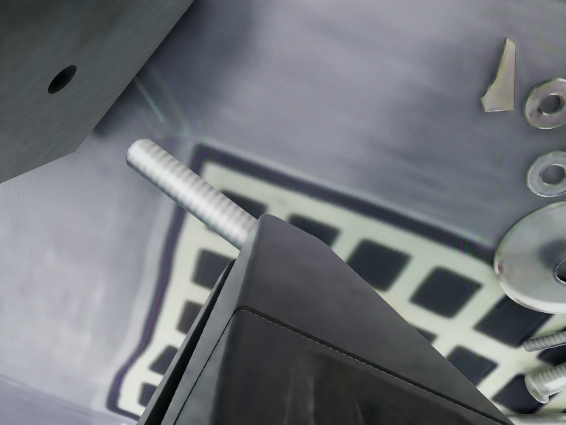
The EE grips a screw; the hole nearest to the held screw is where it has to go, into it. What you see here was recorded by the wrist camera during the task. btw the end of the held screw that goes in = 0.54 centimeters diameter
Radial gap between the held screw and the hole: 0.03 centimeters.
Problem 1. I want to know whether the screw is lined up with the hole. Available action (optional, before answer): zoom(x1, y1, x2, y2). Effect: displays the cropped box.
zoom(0, 0, 330, 330)
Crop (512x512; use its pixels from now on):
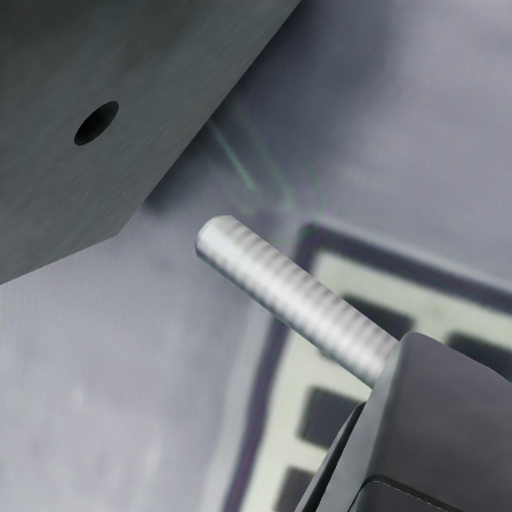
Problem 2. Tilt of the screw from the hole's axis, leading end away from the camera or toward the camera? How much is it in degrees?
away, 15°
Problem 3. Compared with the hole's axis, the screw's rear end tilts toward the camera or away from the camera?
toward
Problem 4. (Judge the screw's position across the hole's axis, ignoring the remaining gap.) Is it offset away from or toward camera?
Toward
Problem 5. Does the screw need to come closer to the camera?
No.
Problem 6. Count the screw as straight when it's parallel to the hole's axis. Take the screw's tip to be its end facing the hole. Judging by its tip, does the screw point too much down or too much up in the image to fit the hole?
down
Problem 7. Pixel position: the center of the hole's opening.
(97, 123)
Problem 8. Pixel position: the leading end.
(208, 232)
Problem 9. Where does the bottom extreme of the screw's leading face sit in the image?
(191, 253)
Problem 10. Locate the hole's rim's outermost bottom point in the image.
(75, 145)
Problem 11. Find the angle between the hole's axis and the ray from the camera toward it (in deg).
72°
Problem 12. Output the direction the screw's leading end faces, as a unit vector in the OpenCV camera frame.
[-0.80, -0.60, 0.06]
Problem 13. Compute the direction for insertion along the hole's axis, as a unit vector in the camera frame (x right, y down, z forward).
[-0.72, -0.66, -0.19]
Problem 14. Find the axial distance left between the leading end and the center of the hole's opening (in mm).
16 mm
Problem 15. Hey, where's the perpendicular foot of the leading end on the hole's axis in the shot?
(217, 230)
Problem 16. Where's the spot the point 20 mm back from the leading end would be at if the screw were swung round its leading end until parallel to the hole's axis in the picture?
(355, 361)
